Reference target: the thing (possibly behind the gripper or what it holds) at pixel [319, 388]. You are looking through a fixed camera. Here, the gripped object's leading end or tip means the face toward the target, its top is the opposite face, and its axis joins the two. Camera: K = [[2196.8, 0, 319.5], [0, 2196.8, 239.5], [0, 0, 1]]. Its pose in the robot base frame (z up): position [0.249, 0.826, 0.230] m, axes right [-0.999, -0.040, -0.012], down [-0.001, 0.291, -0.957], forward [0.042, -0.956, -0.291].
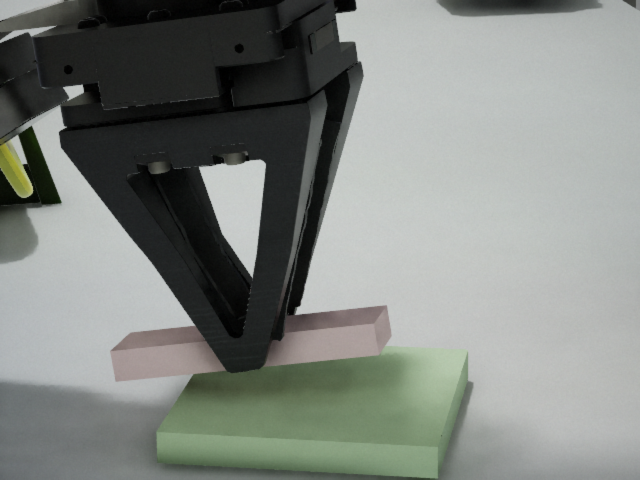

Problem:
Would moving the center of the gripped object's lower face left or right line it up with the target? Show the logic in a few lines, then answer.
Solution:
Leading end at (253, 358), target at (319, 388)
Gap along the axis ≈ 9.5 mm
Pushed straight on, it lands at (254, 390)
Its miss has a component of 65.3 px left
Scale that way ≈ 3.56 px/mm
Offset = 65.3 / 3.56 = 18.3 mm
Final answer: Right

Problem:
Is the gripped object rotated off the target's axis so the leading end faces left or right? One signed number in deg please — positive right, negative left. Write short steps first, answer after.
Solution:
Leading end at (253, 358)
10 mm back along its center line: (247, 324)
If it were straight, that would be at (253, 325)
The difference has a component of 5.3 px left
At about 3.59 px/mm, that's 5.3 / 3.59 = 1.5 mm
Its top leans asin(1.5 / 10) = 9° that way, so its leading end points right
Final answer: +9

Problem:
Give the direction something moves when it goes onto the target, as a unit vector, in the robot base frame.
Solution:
[0.00, 0.00, -1.00]

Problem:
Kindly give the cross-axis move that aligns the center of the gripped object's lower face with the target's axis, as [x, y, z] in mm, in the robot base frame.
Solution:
[-18.3, -1.7, 0.0]

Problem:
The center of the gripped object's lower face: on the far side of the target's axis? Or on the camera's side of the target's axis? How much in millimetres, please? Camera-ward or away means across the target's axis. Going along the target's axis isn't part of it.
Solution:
0.6 mm to the camera's side

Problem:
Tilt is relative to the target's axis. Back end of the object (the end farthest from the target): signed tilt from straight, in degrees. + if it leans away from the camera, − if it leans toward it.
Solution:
6°

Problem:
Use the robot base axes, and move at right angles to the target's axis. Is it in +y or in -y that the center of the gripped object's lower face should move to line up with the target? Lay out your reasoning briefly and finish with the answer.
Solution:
Move right ≈ 18.3 mm, along [-1.00, -0.06, 0.00]
Move away from the camera ≈ 0.6 mm, along [0.06, -1.00, 0.00]
y: 18.3 × -0.06 + 0.6 × -1.0 = -1.7 mm
Final answer: -y

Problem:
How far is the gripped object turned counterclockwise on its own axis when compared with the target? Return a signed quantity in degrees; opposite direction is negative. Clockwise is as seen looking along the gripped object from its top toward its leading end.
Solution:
-2

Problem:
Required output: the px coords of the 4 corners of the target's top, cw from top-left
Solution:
(215, 337), (469, 349), (439, 447), (154, 432)

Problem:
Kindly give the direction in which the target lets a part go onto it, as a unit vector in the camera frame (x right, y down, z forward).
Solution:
[0.01, 0.96, 0.29]

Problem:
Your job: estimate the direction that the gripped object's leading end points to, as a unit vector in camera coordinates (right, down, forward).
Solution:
[0.16, 0.97, 0.20]
